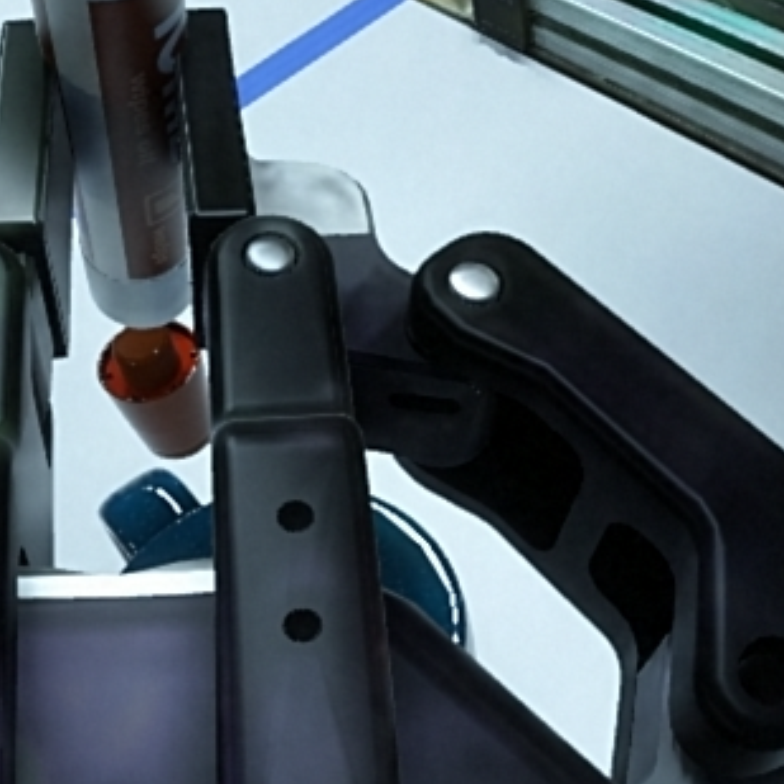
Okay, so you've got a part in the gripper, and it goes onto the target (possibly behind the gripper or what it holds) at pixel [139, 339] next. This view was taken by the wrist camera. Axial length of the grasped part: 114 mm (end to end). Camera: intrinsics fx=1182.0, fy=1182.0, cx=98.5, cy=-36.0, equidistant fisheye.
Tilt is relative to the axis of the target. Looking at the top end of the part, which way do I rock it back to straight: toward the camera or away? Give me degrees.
Away from the camera, 19°
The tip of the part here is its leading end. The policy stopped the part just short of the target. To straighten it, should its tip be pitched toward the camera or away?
Its tip should be pitched toward the camera.
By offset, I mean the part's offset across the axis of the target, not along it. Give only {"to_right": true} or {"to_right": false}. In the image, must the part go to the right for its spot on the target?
{"to_right": false}
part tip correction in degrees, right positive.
7
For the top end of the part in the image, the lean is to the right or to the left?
right
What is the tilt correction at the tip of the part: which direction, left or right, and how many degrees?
Right, 7°
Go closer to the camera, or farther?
Farther.
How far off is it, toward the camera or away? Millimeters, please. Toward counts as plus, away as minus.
+1 mm
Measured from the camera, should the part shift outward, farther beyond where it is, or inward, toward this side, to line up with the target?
Outward
